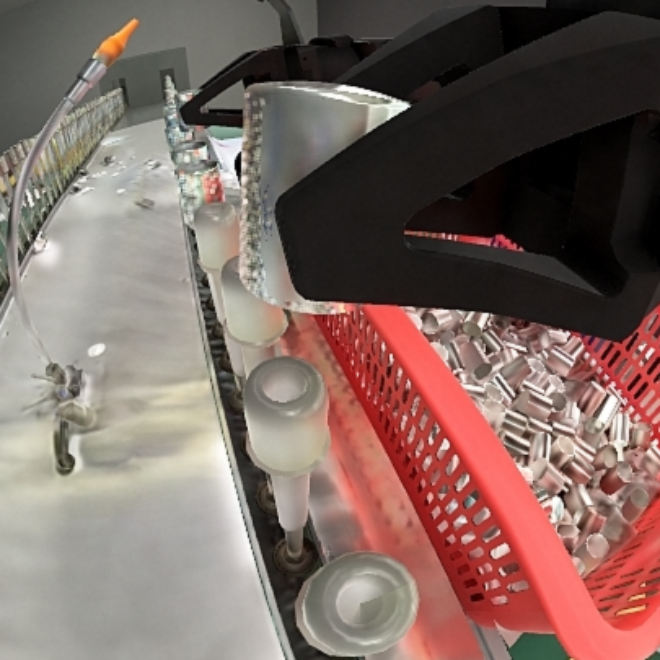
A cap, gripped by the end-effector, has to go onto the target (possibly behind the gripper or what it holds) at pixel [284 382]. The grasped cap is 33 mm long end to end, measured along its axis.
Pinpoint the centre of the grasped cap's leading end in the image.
(309, 273)

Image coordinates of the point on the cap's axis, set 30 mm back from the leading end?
(329, 103)

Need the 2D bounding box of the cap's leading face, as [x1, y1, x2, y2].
[238, 244, 378, 314]

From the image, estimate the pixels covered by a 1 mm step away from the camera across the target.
3.4

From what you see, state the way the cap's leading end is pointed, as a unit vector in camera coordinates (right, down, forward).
[-0.07, 0.78, 0.62]

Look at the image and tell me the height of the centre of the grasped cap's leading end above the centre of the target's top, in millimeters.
27 mm

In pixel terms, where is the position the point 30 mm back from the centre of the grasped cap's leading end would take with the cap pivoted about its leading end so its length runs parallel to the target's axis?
(309, 104)

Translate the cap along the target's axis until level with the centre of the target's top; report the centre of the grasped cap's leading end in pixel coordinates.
(307, 371)

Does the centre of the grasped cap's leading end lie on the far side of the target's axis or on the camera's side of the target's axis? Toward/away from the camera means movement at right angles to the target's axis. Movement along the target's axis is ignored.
Far side

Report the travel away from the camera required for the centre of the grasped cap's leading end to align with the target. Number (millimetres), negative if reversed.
-3

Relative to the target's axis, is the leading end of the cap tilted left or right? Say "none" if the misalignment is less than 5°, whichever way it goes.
Left

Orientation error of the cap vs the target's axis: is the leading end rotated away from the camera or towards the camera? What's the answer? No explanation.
Towards

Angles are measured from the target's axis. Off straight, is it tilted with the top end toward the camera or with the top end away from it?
Top away
